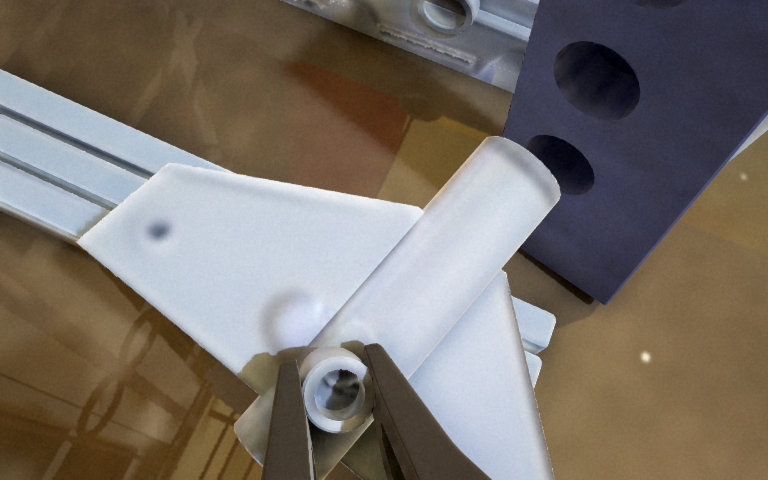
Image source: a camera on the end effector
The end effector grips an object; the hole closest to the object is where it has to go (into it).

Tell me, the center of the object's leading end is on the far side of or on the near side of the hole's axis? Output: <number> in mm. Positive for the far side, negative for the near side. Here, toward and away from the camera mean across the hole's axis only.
1.9
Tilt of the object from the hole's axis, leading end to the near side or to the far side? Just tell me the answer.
near side
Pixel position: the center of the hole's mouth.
(595, 82)
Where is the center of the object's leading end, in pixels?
(522, 168)
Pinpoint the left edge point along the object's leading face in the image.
(485, 138)
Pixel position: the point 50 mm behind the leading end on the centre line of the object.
(386, 326)
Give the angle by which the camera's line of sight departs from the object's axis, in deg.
69°
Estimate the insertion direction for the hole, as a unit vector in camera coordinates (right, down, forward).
[0.63, -0.69, 0.35]
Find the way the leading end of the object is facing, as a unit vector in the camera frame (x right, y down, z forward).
[0.65, -0.74, 0.14]
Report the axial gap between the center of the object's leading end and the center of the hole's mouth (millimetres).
32.4 mm
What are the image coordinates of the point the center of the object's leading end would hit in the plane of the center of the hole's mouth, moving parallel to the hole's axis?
(592, 87)
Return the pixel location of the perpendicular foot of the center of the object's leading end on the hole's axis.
(524, 164)
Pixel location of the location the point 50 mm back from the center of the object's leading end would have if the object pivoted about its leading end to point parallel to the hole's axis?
(391, 320)
